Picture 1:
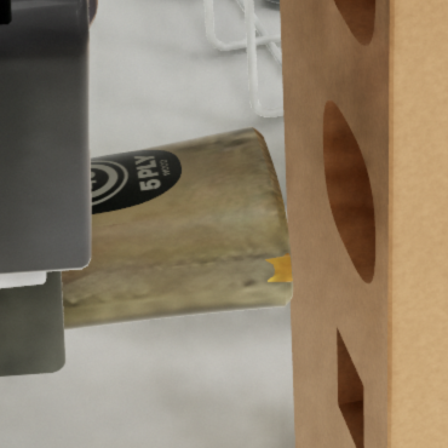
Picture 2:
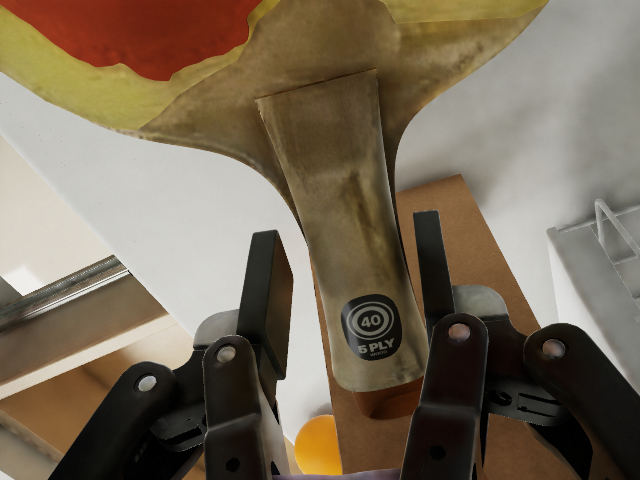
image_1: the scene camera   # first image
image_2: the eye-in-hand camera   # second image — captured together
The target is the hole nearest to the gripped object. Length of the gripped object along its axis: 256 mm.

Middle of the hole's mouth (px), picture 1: (348, 190)
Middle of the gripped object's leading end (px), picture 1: (278, 214)
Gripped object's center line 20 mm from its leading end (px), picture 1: (162, 230)
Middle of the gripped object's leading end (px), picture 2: (382, 360)
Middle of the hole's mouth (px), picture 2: (401, 381)
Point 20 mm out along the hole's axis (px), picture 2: (390, 345)
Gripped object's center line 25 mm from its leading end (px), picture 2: (371, 307)
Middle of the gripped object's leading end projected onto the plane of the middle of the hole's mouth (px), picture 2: (390, 384)
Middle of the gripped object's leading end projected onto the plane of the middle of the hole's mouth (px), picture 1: (354, 202)
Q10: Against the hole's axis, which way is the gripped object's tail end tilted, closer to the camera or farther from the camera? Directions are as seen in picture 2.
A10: Farther
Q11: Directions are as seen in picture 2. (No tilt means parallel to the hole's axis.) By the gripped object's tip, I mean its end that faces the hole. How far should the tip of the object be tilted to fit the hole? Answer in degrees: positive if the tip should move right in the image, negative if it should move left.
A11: +5.0°
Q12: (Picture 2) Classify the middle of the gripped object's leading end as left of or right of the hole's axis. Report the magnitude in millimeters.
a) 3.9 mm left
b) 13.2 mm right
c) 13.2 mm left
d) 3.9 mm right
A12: a
